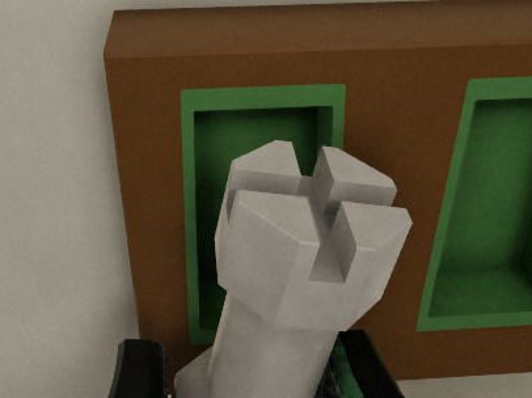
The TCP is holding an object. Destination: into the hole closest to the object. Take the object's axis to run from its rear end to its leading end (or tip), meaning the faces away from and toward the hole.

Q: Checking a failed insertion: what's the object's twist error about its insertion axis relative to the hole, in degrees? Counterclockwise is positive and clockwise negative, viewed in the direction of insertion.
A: -12°

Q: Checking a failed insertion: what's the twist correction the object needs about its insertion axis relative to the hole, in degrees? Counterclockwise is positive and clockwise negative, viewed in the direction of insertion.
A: 12°

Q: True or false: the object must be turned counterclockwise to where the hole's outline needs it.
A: True

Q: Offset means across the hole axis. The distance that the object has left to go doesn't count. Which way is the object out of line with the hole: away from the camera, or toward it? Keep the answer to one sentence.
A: It is out of line toward the camera.

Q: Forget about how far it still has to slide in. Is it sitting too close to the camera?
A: Yes
